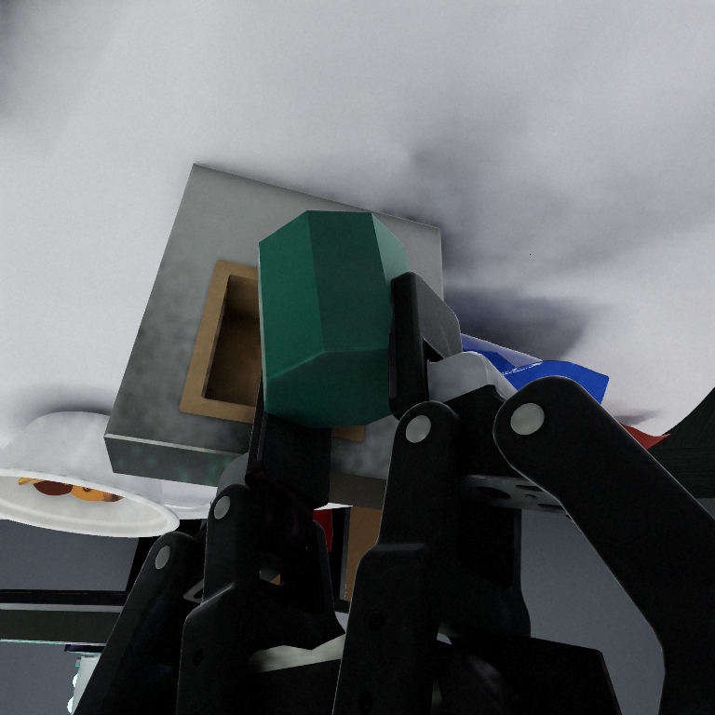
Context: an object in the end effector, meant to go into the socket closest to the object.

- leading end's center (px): (328, 362)
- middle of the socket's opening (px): (286, 345)
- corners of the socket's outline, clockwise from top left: (229, 274), (356, 302), (348, 423), (200, 397)
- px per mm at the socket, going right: 3.3
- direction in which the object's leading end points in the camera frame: [-0.17, 0.53, 0.83]
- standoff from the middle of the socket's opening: 16.6 mm
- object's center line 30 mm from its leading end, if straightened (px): (360, 297)
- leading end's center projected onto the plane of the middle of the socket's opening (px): (315, 389)
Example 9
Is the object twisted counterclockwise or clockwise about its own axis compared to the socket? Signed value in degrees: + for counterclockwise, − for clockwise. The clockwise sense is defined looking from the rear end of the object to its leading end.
11
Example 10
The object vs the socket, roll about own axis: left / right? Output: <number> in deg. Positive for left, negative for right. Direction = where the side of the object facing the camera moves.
-11
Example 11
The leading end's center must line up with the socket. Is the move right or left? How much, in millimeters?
left, 13.2 mm
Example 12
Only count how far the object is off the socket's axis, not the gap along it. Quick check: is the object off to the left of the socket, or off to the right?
It's off to the right.
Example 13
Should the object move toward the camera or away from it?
away
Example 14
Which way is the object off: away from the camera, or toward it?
toward
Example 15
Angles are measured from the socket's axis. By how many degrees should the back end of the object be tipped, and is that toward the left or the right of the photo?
7°, toward the right.
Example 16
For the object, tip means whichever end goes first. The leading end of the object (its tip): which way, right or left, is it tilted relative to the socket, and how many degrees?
Right, 7°
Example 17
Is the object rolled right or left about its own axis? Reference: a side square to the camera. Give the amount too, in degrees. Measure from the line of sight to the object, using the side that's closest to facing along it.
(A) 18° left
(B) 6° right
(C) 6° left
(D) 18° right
D
